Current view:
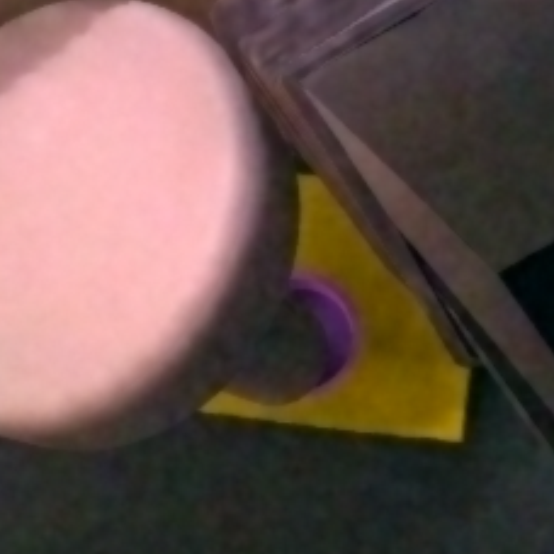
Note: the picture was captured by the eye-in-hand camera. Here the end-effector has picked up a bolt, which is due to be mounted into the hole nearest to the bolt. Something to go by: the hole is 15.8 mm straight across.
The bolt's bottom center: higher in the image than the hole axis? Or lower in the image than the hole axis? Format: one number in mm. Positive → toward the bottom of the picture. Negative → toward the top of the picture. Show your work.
Bottom at [276, 353], hole at [296, 334]
Gap along the axis ≈ 12.3 mm
Pushed straight in, it lands at [283, 356]
Its miss has a component of 21.7 px toward the bottom of the picture
Scale that way ≈ 7.13 px/mm
Offset = 21.7 / 7.13 = 3.0 mm
=> +3.0
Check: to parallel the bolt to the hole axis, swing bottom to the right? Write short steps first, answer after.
Bottom at [276, 353]
50 mm back along its center line: [69, 218]
If it were straight, that would be at [220, 328]
The difference has a component of 161.0 px to the left
At about 13.51 px/mm, that's 161.0 / 13.51 = 11.9 mm
Its top leans asin(11.9 / 50) = 14° that way, so its bottom points to the right
=> No
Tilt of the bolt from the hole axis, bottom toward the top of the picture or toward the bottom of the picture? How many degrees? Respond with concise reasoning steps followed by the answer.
Bottom at [276, 353]
50 mm back along its center line: [69, 218]
If it were straight, that would be at [220, 328]
The difference has a component of 115.3 px toward the top of the picture
At about 13.83 px/mm, that's 115.3 / 13.83 = 8.3 mm
Its top leans asin(8.3 / 50) = 10° that way, so its bottom points toward the bottom of the picture
=> Down, 10 deg
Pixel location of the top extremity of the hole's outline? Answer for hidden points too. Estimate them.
[296, 278]
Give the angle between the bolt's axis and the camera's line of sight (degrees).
22 deg
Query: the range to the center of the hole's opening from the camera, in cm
12.2 cm
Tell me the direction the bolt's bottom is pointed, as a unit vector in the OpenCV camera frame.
[0.31, 0.30, 0.90]
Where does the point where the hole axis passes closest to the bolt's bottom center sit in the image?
[291, 329]
